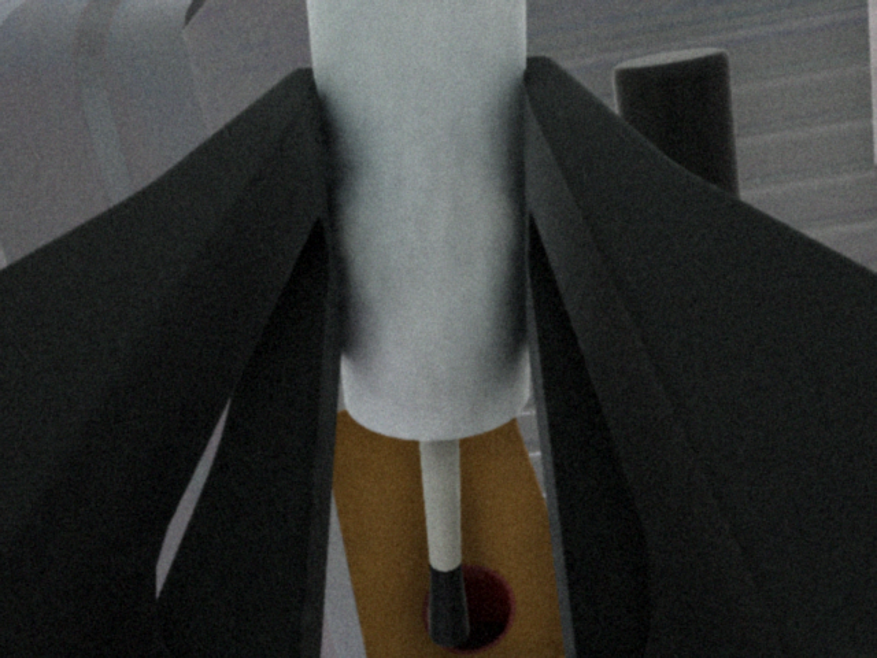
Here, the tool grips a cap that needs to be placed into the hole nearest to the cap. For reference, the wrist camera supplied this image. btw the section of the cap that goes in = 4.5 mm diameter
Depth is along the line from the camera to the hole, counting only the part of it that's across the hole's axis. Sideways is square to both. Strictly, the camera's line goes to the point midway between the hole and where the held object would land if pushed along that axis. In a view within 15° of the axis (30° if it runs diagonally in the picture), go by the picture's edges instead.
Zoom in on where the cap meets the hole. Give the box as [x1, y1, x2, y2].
[260, 378, 540, 658]
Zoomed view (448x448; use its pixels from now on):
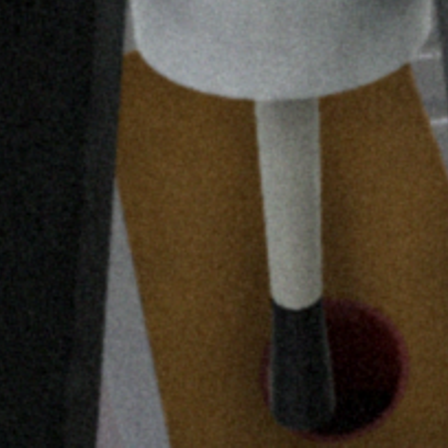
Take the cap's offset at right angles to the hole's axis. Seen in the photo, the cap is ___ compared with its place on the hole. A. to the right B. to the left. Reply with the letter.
B
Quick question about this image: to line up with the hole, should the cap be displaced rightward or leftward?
It should be displaced rightward.
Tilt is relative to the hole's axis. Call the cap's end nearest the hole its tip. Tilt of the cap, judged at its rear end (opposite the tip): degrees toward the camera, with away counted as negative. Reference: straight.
-23°
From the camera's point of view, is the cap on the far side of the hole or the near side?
The near side
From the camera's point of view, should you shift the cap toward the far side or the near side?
The far side
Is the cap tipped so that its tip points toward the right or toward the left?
Its tip points toward the left.
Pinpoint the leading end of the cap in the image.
(302, 410)
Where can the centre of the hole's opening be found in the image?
(333, 368)
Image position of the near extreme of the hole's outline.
(359, 429)
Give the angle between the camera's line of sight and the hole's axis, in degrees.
25
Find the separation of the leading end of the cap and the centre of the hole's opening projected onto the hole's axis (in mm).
5.6
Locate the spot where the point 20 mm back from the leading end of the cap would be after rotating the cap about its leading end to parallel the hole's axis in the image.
(246, 282)
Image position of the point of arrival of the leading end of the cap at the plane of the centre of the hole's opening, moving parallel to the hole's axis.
(316, 440)
